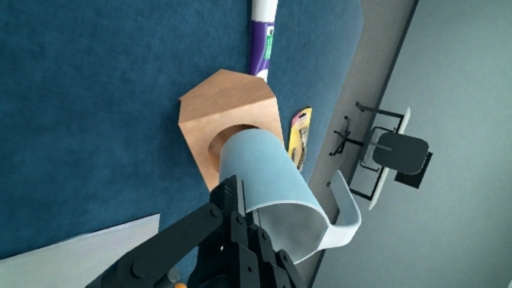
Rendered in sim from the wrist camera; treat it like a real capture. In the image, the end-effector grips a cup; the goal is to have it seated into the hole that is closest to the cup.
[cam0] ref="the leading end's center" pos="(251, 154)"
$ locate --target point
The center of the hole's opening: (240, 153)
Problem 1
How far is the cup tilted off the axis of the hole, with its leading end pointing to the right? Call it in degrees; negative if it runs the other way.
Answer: 2.1
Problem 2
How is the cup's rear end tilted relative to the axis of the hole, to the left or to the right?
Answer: left
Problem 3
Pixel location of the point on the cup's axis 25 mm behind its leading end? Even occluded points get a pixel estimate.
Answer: (255, 170)
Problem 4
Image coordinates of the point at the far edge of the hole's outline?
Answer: (247, 176)
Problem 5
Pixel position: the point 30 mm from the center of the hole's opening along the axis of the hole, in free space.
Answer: (245, 170)
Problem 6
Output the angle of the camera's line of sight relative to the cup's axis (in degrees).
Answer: 37.9
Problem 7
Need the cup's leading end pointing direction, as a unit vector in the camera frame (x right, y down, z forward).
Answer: [-0.17, -0.56, 0.81]
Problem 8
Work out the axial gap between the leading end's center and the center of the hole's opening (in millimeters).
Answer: 10.9
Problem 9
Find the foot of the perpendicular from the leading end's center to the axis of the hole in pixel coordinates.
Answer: (242, 159)
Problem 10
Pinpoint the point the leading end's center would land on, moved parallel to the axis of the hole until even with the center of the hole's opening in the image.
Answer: (249, 148)
